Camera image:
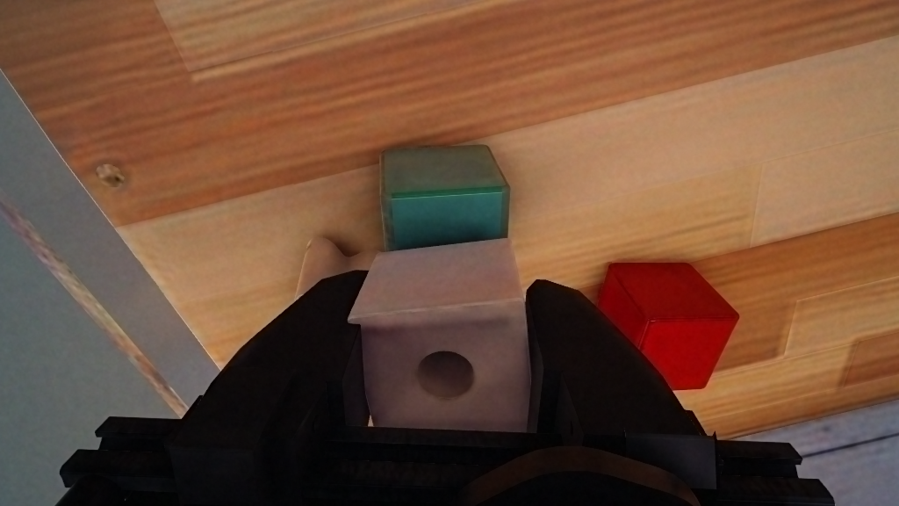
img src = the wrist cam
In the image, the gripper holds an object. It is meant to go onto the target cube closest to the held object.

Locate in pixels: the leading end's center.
(451, 301)

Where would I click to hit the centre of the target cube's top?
(448, 248)

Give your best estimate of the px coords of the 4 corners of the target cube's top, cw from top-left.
(380, 195), (512, 187), (505, 293), (391, 302)

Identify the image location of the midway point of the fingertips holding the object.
(451, 317)

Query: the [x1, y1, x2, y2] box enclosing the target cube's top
[380, 187, 512, 302]

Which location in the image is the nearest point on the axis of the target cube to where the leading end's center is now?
(452, 268)

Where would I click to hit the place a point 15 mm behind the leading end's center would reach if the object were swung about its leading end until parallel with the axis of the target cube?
(460, 346)

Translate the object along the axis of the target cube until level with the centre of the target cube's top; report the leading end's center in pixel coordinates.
(447, 280)

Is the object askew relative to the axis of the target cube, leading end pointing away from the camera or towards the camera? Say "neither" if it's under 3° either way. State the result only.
away

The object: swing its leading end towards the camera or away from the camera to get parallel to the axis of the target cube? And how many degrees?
11° towards

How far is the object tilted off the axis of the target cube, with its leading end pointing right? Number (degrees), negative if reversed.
7

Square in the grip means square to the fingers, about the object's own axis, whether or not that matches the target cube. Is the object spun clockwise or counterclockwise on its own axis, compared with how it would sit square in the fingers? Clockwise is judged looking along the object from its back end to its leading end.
counterclockwise

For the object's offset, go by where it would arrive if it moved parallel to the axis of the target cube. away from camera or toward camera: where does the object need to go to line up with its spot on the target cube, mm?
toward camera, 9.1 mm

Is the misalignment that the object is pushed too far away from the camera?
Yes

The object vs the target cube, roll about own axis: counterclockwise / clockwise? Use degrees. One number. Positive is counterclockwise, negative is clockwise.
7
